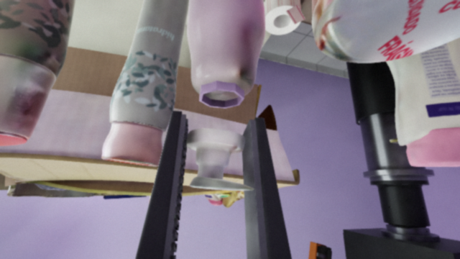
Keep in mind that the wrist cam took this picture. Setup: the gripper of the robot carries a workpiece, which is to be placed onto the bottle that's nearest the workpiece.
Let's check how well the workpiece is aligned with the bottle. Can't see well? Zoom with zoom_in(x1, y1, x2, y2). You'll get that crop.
zoom_in(130, 40, 310, 220)
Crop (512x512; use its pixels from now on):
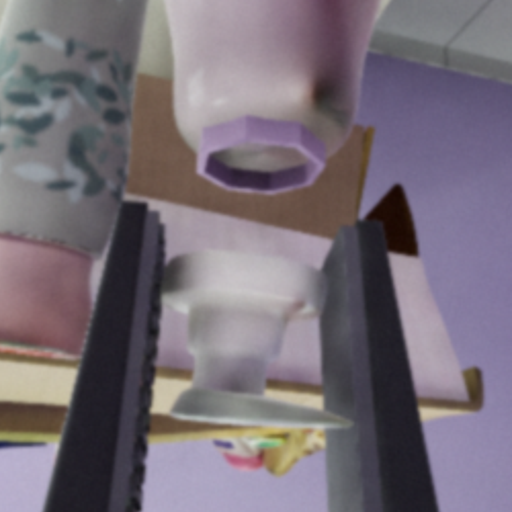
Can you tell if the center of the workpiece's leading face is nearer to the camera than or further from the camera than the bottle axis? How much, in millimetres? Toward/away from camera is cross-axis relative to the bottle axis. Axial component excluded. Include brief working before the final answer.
Leading end at (247, 271), bottle at (260, 169)
Gap along the axis ≈ 21.2 mm
Pushed straight on, it lands at (252, 170)
Its miss has a component of 1.0 px further from the camera
Scale that way ≈ 2.08 px/mm
Offset = 1.0 / 2.08 = 0.5 mm
=> Further, 0.5 mm
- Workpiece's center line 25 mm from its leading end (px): (234, 404)
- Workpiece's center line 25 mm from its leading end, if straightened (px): (242, 405)
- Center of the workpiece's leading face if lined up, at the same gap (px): (256, 271)
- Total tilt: 3°
